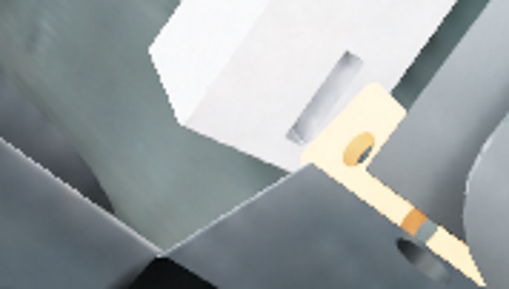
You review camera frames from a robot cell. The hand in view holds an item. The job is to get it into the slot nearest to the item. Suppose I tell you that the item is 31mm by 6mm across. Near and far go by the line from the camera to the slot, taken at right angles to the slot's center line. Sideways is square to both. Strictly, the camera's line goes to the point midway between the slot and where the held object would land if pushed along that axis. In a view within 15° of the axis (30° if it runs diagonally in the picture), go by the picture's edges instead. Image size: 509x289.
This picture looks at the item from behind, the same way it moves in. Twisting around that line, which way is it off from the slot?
Clockwise.
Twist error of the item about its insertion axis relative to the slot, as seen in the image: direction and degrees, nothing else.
clockwise 10°
